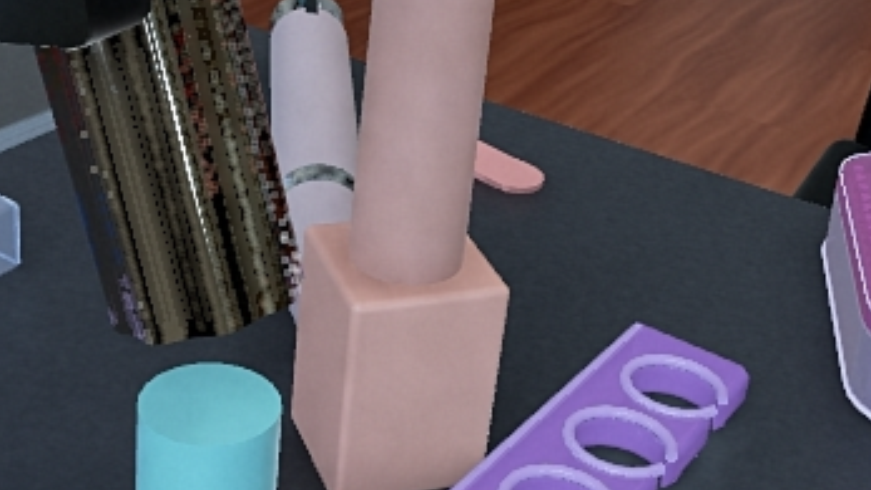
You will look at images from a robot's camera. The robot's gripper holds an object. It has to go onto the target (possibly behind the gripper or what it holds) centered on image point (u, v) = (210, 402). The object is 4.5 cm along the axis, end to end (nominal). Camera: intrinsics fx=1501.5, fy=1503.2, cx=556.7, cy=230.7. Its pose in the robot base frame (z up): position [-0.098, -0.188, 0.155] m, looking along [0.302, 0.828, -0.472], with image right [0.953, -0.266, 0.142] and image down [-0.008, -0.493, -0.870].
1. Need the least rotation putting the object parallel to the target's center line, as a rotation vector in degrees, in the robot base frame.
[13, 14, 0]
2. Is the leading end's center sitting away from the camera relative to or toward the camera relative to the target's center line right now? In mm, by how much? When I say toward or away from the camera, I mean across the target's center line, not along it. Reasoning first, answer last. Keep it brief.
Leading end at [211, 302], target at [210, 402]
Gap along the axis ≈ 10.1 mm
Pushed straight on, it lands at [207, 405]
Its miss has a component of 2.3 px toward the camera
Scale that way ≈ 7.05 px/mm
Offset = 2.3 / 7.05 = 0.3 mm
=> Toward, 0.3 mm
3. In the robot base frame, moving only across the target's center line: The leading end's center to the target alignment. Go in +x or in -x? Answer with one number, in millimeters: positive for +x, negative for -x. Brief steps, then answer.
Move right ≈ 0.2 mm, along [1.00, -0.09, 0.00]
Move away from the camera ≈ 0.3 mm, along [0.09, 1.00, 0.00]
x: 0.2 × 1.0 + 0.3 × 0.09 = 0.2 mm
=> 0.2
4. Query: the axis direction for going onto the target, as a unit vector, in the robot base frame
[0.00, 0.00, -1.00]
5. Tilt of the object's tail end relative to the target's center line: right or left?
Left
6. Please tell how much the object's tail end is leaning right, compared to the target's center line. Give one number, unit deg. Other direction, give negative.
-15
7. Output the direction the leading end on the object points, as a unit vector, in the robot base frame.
[0.25, -0.22, -0.94]
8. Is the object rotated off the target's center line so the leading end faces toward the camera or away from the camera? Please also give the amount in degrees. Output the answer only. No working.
Toward, 12 deg
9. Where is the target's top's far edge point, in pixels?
[211, 362]
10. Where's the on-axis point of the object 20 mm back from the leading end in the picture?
[149, 62]
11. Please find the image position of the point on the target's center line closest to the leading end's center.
[214, 300]
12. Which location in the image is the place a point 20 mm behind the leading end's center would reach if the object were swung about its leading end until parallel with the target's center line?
[220, 74]
